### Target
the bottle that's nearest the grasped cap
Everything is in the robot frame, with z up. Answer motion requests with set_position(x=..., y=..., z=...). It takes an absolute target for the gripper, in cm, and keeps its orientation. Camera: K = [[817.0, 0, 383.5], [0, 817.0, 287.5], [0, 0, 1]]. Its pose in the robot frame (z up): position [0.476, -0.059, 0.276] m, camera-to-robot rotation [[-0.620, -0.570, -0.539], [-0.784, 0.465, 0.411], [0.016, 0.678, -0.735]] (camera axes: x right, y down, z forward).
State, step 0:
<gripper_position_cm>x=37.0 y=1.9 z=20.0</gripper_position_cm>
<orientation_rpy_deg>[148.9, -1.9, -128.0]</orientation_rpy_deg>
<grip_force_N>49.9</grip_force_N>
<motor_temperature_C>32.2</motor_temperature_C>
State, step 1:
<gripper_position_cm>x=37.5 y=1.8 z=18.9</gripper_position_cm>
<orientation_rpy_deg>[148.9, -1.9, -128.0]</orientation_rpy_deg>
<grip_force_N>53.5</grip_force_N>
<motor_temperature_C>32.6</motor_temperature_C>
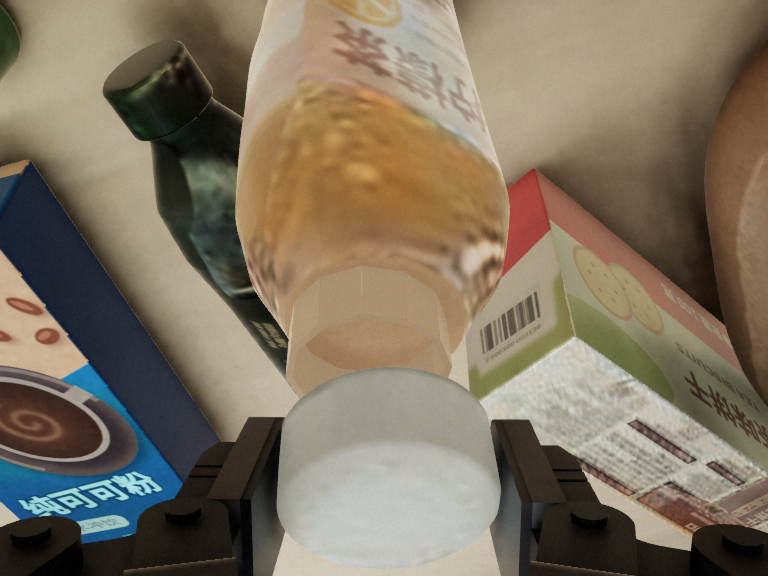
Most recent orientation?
[148.9, -1.9, -128.0]
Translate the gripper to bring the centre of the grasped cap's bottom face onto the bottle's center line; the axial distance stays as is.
set_position(x=37.7, y=2.0, z=18.9)
